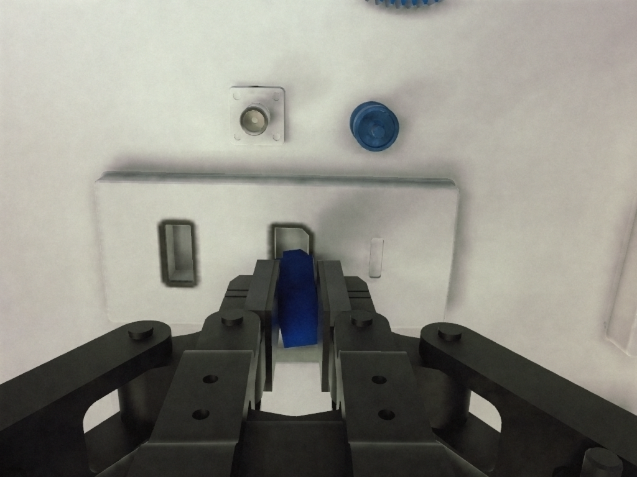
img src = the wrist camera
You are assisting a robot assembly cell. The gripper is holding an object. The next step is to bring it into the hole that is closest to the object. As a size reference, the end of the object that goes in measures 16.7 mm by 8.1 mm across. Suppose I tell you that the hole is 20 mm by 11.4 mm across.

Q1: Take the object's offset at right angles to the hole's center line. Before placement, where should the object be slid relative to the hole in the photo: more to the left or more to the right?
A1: It should be slid more to the left.
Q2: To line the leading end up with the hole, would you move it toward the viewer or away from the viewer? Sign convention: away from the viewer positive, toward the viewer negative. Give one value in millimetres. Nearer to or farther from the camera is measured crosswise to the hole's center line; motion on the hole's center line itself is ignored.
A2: -4
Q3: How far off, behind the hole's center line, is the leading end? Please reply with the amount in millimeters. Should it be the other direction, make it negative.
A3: 4
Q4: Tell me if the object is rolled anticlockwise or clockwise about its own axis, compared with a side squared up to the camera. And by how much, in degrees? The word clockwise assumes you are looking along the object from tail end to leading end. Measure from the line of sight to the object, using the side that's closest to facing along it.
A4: anticlockwise, 8.1°
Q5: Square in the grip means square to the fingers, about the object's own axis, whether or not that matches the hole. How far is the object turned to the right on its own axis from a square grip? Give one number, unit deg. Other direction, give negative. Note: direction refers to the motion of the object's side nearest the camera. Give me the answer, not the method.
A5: -9.1
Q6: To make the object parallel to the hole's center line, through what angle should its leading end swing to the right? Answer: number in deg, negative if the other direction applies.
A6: 0.9
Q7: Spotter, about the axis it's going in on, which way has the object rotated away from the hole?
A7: Counterclockwise
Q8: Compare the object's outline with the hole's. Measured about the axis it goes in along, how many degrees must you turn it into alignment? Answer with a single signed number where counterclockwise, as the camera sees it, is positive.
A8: -9.5 degrees
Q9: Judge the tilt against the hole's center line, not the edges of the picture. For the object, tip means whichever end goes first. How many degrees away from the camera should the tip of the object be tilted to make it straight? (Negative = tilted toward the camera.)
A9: 8.7°
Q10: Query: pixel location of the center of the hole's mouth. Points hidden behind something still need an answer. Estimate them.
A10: [291, 256]
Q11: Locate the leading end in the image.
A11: [298, 271]
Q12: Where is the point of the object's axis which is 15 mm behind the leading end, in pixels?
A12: [298, 296]
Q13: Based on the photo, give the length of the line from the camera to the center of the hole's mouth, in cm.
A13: 17.5 cm
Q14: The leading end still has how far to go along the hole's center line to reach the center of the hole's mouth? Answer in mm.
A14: 3 mm
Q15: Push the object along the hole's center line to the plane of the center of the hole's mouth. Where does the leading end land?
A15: [298, 267]
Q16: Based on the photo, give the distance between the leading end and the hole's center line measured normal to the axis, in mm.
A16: 5 mm
